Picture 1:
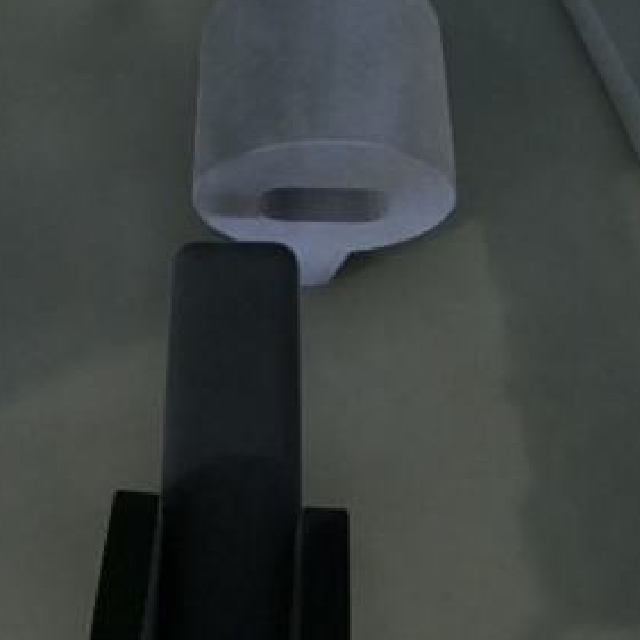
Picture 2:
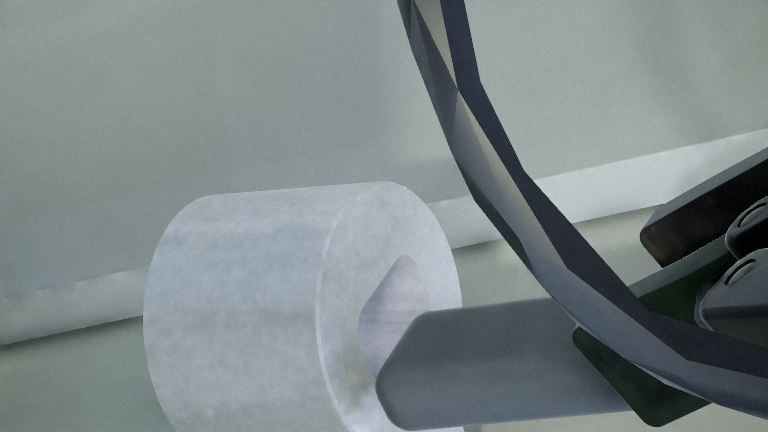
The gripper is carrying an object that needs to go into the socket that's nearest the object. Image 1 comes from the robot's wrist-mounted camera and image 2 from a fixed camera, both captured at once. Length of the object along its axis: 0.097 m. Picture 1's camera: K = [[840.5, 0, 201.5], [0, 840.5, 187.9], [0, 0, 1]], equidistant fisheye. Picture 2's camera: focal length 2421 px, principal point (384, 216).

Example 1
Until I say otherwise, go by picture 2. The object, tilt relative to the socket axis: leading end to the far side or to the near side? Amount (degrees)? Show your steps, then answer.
If it were straight, the object would be seen about 58° from end-on
It's seen about 57° from end-on
Its rear end leans 58 - 57 = 1° to the near side, so its leading end points to the far side
=> far side, 1 degree

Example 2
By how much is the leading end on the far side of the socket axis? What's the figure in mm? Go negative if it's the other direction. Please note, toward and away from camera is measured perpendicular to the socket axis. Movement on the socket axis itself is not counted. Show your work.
Picture 2: leading end at (398, 372), socket at (394, 318)
Picture 1: leading end at (235, 247), socket at (324, 206)
Let g be the gap along the axis, d the offset away from picture 2's camera, and s the offset downward in picture 2
s ≈ 10.0 mm
In picture 2 it looks 0.3 mm out along the axis: 0.85 g + 0.53 d - 0.01 s = 0.3
In picture 1 it looks -17.1 mm across the axis (right is positive): 0.75 d - 0.67 s = -17.1
Solving: g = 9.1 mm, d = -13.9 mm
=> -13.9

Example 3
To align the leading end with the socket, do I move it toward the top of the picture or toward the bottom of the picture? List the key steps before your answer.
Leading end at (398, 372), socket at (394, 318)
Gap along the axis ≈ 9.1 mm
Pushed straight in, it lands at (356, 374)
Its miss has a component of 54.4 px toward the bottom of the picture
Scale that way ≈ 5.41 px/mm
Offset = 54.4 / 5.41 = 10.1 mm
=> up

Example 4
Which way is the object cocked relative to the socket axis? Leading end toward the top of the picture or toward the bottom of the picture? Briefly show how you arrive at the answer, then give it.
Leading end at (398, 372)
30 mm back along its center line: (542, 357)
If it were straight, that would be at (545, 368)
The difference has a component of 11.3 px toward the top of the picture
At about 5.76 px/mm, that's 11.3 / 5.76 = 2.0 mm
Its rear end leans asin(2.0 / 30) = 4° that way, so its leading end points toward the bottom of the picture
=> down
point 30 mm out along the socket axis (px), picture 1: (325, 356)
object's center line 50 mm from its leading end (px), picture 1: (230, 512)
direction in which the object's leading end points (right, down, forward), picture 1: [0.03, -0.87, 0.49]
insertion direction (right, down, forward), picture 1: [0.05, -0.90, 0.43]
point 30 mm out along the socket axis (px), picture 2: (535, 312)
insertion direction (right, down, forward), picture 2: [-0.85, 0.06, 0.53]
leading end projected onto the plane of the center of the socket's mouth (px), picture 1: (237, 203)

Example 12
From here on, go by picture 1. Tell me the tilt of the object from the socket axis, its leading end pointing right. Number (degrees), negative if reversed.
-1
